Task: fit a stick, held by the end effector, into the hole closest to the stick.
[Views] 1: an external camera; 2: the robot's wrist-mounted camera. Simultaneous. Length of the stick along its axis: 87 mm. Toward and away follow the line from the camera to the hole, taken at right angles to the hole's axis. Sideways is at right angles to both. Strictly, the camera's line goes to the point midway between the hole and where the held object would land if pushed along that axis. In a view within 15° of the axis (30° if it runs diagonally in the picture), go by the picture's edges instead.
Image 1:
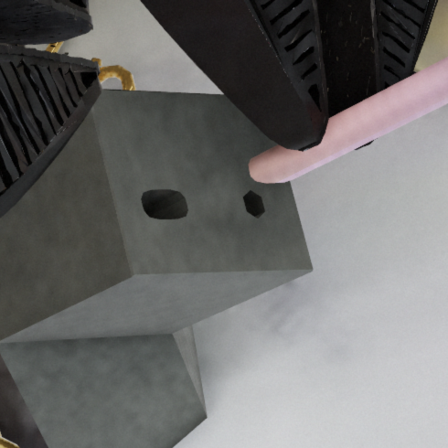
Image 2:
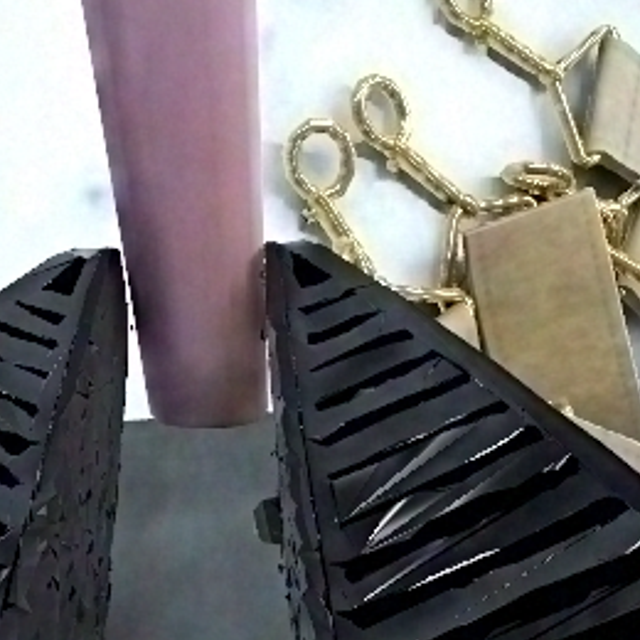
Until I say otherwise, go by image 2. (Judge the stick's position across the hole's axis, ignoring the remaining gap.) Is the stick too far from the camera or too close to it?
Too far from the camera, by 2 mm.
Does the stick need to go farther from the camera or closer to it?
Closer to the camera, by 2 mm.
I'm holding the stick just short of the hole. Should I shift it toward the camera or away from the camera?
I should shift it toward the camera.
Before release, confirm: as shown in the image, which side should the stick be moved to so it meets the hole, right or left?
Right
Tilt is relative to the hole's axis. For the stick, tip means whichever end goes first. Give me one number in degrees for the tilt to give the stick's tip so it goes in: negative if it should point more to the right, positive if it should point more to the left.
-5°
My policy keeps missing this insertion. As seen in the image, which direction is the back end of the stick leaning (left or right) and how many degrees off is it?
Right, 5 degrees
